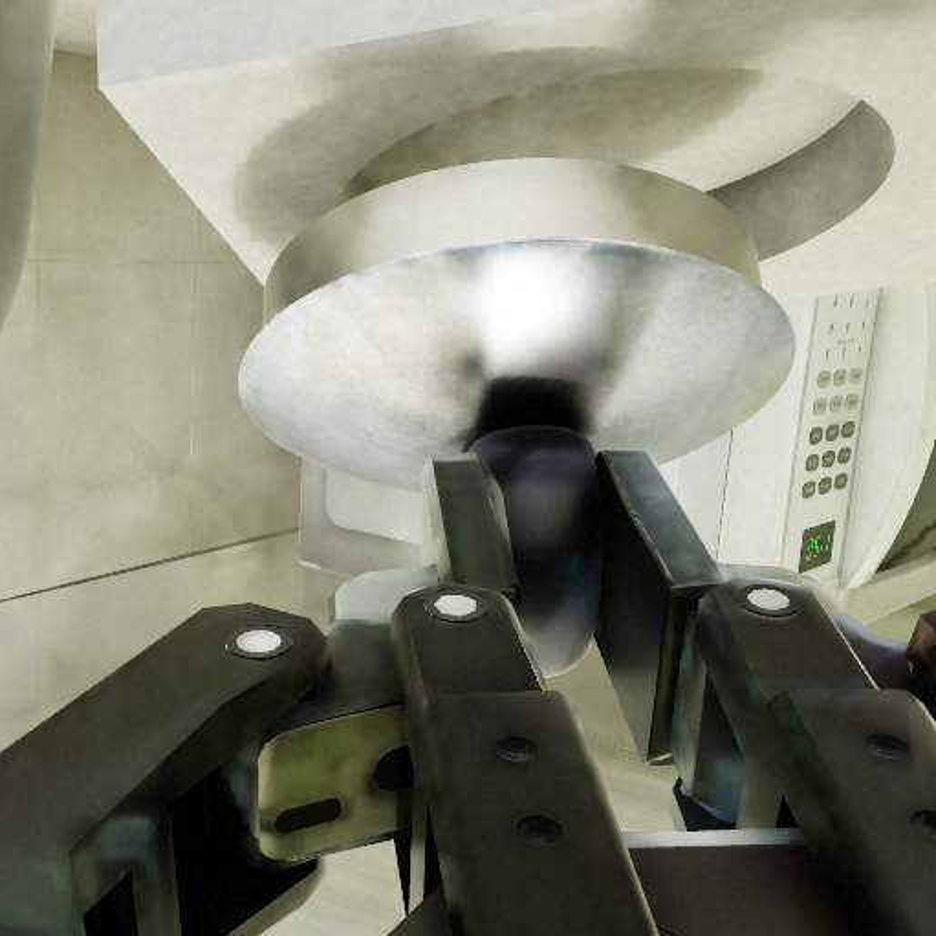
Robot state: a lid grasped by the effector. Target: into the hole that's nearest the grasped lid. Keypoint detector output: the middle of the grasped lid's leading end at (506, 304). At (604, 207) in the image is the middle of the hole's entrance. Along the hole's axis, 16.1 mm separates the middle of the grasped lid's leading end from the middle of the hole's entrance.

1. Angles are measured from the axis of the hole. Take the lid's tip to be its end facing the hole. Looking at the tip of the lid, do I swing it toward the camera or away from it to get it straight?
Toward
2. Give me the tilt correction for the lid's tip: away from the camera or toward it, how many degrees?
Toward the camera, 10°
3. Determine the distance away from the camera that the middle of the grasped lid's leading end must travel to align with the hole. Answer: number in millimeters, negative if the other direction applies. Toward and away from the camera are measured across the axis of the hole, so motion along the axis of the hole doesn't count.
9.8
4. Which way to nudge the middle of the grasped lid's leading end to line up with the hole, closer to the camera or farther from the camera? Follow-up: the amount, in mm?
9.8 mm farther
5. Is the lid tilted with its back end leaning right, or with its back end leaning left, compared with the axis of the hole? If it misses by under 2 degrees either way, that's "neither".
neither
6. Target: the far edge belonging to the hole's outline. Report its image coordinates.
(603, 298)
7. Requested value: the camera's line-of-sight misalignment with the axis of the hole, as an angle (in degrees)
68
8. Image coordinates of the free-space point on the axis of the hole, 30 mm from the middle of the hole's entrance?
(621, 407)
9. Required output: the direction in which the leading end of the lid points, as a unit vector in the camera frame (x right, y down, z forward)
[-0.02, -0.95, 0.30]
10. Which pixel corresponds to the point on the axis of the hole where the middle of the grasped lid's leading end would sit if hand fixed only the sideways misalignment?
(613, 314)
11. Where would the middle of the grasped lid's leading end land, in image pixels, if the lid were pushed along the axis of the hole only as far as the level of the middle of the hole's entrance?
(497, 193)
